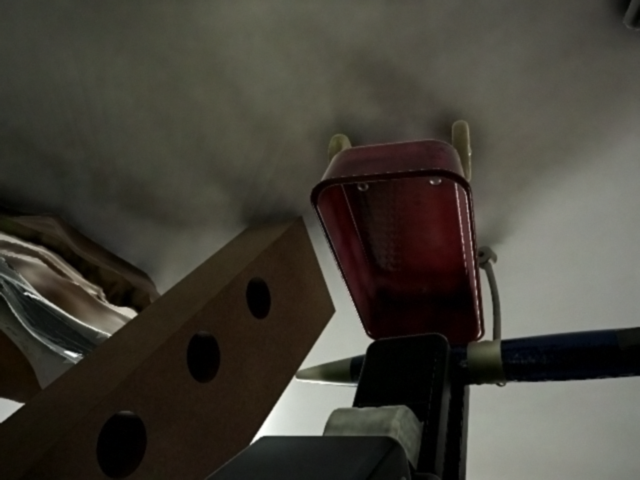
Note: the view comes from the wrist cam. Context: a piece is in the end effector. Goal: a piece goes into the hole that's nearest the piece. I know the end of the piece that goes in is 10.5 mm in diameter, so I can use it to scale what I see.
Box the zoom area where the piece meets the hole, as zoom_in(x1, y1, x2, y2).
zoom_in(190, 220, 420, 450)
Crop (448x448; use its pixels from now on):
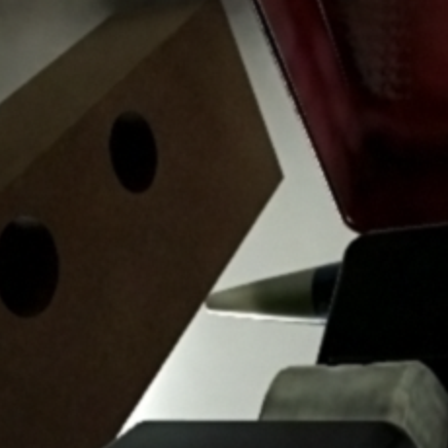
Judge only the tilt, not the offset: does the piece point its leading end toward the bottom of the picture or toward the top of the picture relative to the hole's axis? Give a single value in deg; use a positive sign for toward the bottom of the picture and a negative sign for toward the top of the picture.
0
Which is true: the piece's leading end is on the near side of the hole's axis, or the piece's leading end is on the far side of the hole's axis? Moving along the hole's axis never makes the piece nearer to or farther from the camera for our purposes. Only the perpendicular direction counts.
far side
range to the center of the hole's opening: 17.6 cm
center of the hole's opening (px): (27, 266)
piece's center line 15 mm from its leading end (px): (298, 297)
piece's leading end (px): (208, 303)
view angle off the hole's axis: 50°
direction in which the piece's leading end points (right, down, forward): [-0.88, 0.17, 0.44]
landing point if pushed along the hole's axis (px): (48, 314)
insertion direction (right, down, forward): [-0.88, 0.17, 0.44]
